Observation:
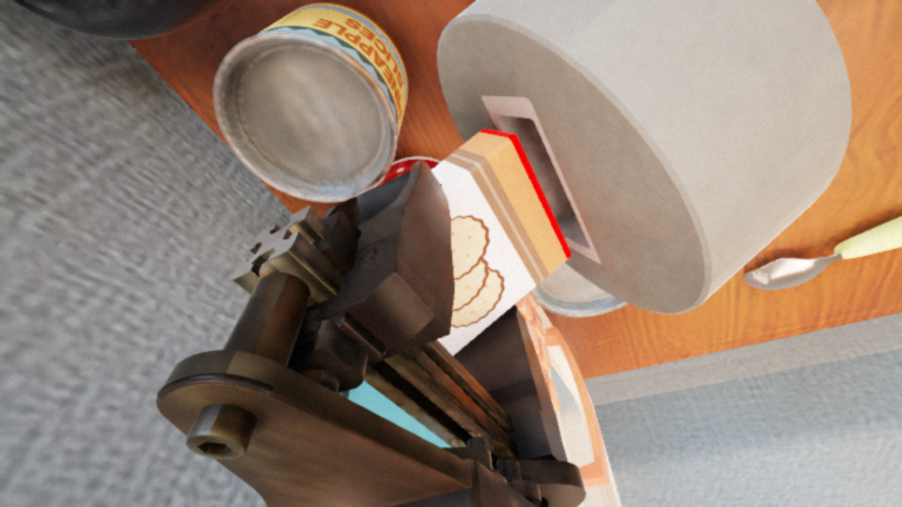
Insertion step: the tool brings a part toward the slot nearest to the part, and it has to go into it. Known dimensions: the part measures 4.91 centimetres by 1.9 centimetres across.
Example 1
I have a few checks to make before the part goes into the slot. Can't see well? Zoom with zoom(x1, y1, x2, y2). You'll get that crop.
zoom(440, 70, 690, 320)
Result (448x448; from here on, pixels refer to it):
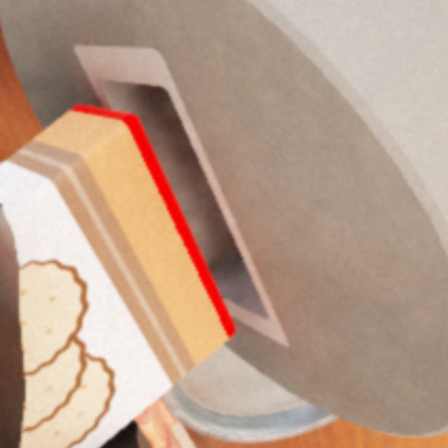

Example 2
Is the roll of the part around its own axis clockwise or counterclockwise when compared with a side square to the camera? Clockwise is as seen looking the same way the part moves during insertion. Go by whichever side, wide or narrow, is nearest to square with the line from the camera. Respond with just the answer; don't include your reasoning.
Clockwise

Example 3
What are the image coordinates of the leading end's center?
(164, 221)

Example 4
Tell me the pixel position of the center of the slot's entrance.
(188, 207)

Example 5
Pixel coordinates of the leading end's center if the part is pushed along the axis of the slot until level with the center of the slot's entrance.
(176, 211)

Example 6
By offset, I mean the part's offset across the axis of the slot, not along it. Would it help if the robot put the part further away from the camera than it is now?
No

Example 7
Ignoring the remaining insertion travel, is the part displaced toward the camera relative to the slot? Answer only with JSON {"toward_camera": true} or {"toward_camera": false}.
{"toward_camera": false}

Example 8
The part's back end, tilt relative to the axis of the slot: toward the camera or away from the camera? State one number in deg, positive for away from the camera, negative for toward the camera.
-1.0
